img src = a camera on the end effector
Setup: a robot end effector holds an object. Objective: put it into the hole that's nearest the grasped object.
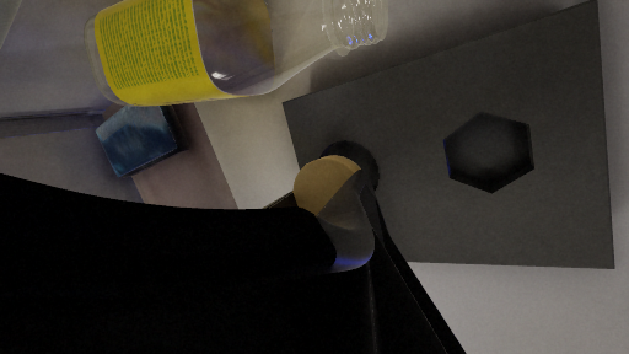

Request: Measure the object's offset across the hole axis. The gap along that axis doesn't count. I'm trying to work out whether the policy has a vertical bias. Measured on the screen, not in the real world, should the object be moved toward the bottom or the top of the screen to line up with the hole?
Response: Top
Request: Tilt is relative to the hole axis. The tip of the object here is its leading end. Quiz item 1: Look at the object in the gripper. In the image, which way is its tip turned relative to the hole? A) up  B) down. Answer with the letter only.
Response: B
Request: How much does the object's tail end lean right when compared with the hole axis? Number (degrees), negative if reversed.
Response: 6.7
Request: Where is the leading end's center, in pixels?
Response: (335, 188)
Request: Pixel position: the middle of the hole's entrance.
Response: (346, 173)
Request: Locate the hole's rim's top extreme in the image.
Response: (347, 140)
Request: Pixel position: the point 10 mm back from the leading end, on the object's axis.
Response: (328, 193)
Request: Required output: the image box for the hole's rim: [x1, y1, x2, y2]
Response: [317, 140, 379, 204]
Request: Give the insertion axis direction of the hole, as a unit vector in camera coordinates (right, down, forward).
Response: [0.47, -0.28, 0.84]
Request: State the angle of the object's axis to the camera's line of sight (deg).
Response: 21.5 degrees
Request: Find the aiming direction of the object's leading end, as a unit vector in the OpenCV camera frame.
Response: [0.36, -0.18, 0.91]
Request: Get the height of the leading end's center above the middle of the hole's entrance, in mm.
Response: 12.3 mm
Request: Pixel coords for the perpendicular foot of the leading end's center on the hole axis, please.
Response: (336, 180)
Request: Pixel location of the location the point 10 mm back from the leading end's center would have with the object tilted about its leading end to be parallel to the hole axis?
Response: (325, 195)
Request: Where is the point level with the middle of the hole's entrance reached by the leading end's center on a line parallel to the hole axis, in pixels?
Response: (345, 181)
